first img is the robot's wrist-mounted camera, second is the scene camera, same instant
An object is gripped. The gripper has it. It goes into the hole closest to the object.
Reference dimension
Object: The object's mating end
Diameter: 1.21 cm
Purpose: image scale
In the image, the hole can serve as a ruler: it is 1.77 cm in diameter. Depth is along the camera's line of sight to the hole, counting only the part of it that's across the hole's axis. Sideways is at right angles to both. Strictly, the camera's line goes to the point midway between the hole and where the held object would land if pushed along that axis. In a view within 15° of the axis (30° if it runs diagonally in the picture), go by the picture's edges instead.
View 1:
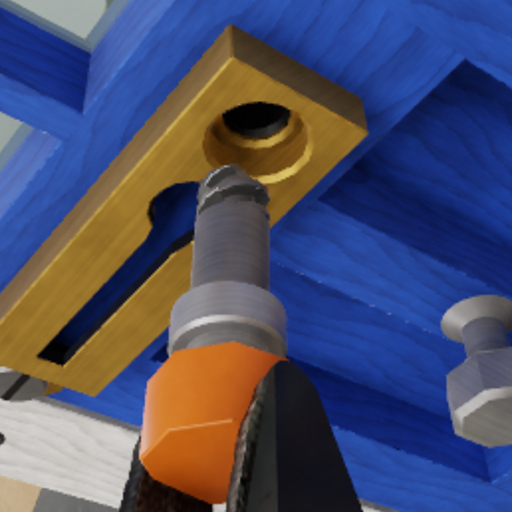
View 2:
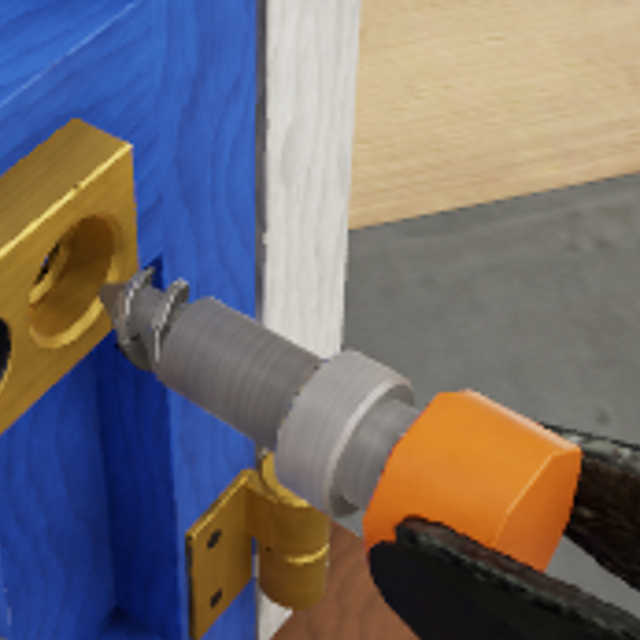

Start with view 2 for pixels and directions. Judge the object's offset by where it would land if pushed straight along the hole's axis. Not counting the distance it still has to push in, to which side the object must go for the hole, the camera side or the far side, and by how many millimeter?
To the far side, 4.3 mm.
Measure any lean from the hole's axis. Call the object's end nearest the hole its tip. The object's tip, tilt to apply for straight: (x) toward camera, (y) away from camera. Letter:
x
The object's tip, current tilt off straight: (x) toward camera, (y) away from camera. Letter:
y
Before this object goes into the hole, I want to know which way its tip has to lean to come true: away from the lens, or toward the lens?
Toward the lens
